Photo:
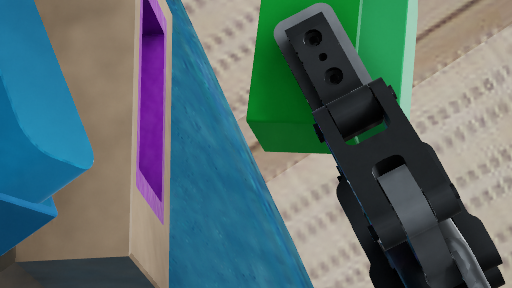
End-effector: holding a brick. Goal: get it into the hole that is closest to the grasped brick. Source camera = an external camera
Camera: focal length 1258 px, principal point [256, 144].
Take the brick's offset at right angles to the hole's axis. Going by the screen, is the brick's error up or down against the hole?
The error is up on the screen.

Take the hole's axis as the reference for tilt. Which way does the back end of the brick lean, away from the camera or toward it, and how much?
Toward the camera, 7 degrees.

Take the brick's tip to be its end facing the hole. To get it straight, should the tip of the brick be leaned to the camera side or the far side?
Lean it 7° to the camera side.

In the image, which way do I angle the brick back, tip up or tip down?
Tip down

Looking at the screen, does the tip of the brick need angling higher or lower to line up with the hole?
Lower

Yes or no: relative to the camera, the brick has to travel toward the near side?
Yes
